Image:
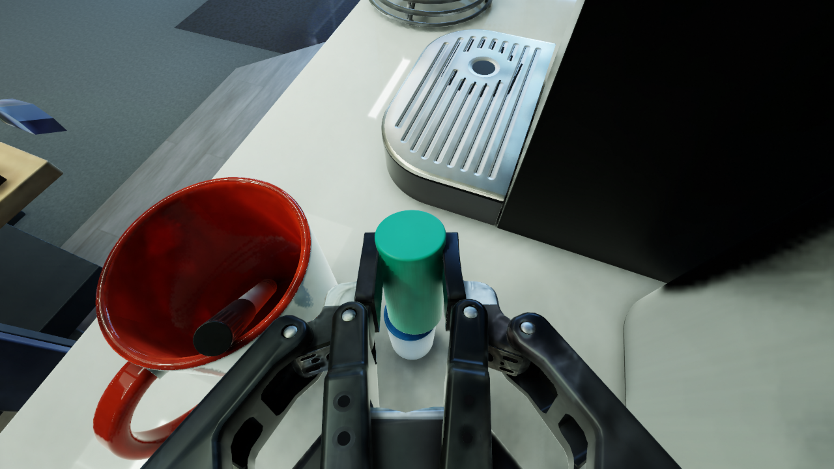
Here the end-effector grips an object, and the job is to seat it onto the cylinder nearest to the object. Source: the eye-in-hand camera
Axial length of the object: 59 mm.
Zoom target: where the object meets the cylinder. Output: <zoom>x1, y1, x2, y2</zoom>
<zoom>350, 210, 530, 390</zoom>
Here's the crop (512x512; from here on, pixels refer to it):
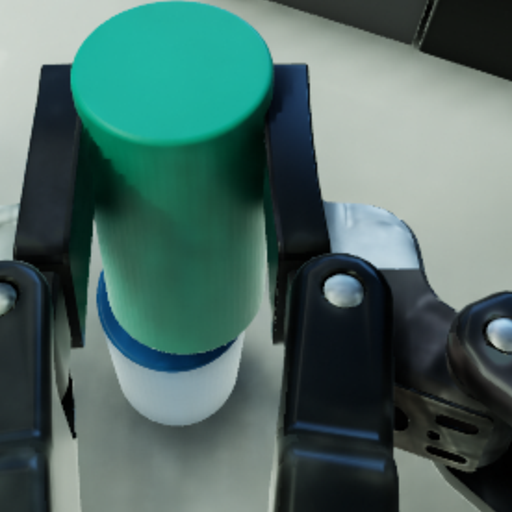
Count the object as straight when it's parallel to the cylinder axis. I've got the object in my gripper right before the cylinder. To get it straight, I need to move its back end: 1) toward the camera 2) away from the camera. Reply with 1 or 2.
1
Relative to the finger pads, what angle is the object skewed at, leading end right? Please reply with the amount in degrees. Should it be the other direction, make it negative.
+0.8
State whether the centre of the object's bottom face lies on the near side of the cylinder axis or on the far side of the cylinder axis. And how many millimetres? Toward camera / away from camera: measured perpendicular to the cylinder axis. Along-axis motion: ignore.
0 mm
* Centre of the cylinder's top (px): (173, 292)
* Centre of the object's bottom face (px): (186, 284)
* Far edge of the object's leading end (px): (182, 220)
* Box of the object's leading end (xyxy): [107, 220, 264, 355]
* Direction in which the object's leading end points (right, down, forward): [0.03, 0.69, 0.72]
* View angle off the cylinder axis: 16.3°
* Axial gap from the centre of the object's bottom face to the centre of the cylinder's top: 4 mm
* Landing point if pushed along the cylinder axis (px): (186, 290)
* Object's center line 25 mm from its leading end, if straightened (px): (184, 239)
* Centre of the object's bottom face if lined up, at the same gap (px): (172, 286)
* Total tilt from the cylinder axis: 14.9°
